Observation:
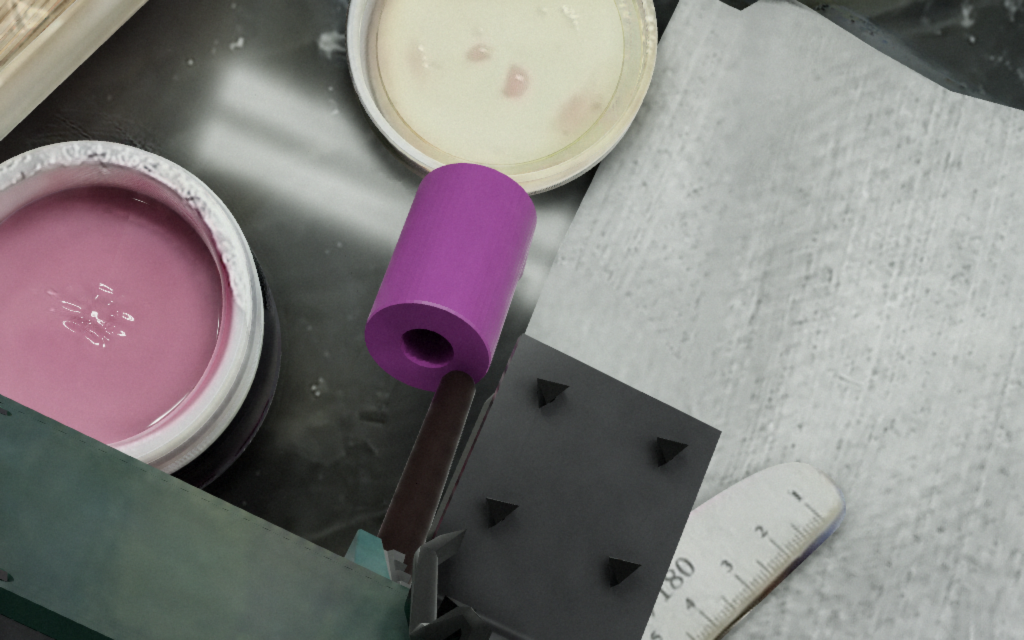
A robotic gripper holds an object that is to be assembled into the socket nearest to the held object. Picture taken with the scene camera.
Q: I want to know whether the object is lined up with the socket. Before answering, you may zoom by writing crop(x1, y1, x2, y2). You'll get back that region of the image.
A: crop(320, 280, 530, 490)
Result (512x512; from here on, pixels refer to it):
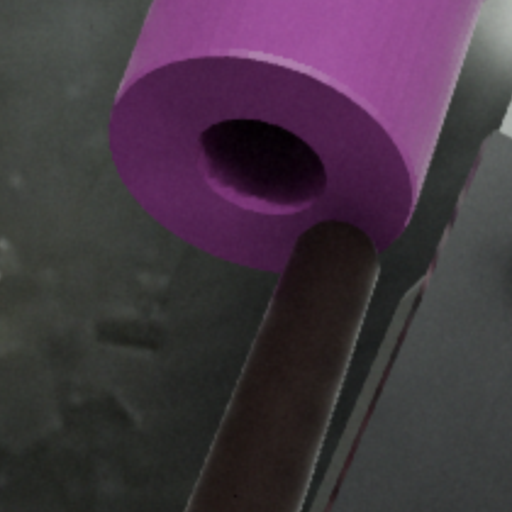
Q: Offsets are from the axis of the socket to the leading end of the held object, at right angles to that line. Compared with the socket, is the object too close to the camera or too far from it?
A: Too far
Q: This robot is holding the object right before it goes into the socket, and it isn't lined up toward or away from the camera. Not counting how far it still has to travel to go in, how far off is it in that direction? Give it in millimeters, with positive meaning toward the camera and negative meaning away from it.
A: -4 mm
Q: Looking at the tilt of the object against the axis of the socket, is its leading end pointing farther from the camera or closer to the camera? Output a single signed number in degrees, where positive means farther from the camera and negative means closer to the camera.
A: 0
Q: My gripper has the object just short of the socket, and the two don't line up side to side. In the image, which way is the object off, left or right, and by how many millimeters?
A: Right, 7 mm
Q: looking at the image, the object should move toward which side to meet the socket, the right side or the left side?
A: the left side
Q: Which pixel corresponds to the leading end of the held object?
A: [343, 239]
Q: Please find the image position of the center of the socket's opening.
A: [260, 167]
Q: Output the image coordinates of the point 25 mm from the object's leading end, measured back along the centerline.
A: [248, 496]
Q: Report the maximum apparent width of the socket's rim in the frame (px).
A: 138 px
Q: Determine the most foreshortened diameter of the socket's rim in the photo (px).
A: 89 px
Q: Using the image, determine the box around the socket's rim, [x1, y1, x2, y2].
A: [193, 118, 326, 214]
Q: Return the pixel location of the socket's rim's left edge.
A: [194, 144]
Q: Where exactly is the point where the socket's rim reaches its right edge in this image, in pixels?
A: [325, 189]
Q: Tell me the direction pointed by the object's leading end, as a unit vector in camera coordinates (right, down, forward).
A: [0.25, -0.70, 0.67]
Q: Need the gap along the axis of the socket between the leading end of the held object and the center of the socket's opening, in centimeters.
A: 0.1 cm
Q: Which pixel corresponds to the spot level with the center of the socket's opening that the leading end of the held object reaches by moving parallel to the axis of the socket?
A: [346, 231]
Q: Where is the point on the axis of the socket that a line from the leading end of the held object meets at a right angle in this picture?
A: [257, 175]
